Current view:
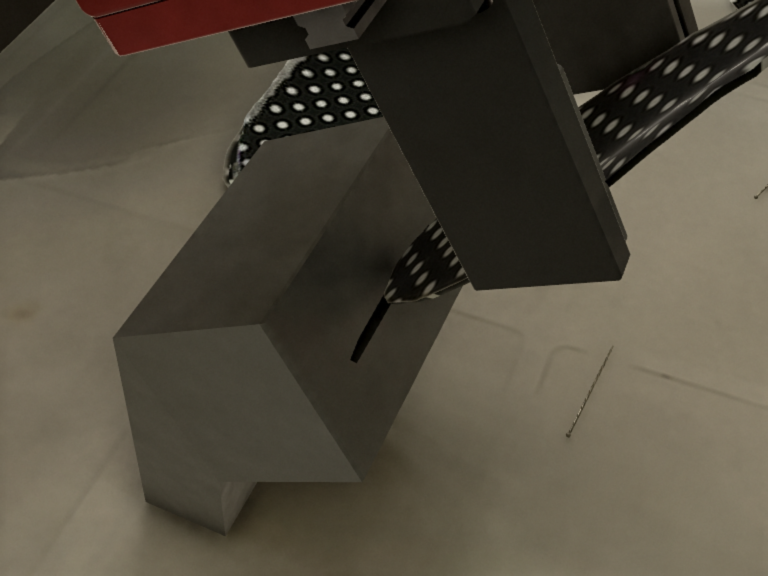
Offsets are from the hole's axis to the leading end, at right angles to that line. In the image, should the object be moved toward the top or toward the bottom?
Bottom
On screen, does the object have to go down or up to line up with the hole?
Down
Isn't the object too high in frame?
Yes
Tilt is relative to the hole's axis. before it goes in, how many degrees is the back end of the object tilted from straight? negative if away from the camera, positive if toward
+14°
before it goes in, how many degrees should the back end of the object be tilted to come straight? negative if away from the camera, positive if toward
-14°
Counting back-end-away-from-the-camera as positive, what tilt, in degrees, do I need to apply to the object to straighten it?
14 degrees
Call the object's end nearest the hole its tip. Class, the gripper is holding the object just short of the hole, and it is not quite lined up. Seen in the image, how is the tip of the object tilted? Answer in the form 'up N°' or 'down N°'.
down 18°
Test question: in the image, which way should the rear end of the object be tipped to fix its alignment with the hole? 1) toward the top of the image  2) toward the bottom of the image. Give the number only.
2
